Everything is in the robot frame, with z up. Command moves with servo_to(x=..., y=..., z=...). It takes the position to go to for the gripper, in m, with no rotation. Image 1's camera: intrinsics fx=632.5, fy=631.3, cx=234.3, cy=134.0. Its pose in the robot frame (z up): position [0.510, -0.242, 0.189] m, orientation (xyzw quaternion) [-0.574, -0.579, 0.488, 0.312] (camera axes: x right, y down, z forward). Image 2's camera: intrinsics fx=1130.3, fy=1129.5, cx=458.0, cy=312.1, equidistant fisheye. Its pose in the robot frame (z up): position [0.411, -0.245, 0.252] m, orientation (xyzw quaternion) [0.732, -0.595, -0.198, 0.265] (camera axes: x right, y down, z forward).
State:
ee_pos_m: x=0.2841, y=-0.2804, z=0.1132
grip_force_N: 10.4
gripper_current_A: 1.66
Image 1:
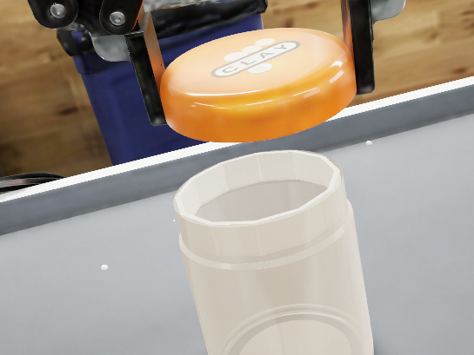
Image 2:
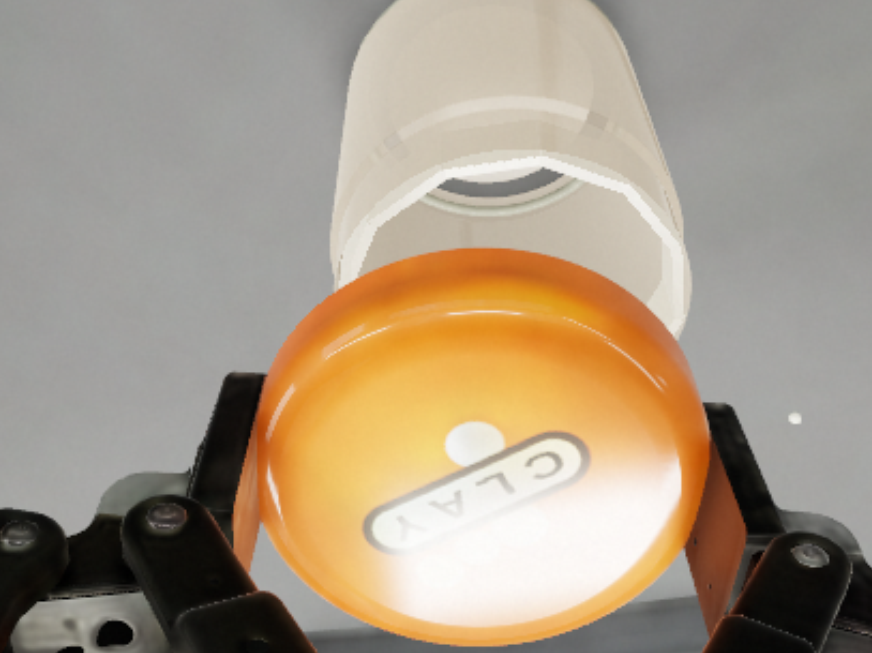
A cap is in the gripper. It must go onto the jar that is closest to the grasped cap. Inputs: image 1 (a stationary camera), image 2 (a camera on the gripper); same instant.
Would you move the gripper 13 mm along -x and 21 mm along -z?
servo_to(x=0.2711, y=-0.2804, z=0.0922)
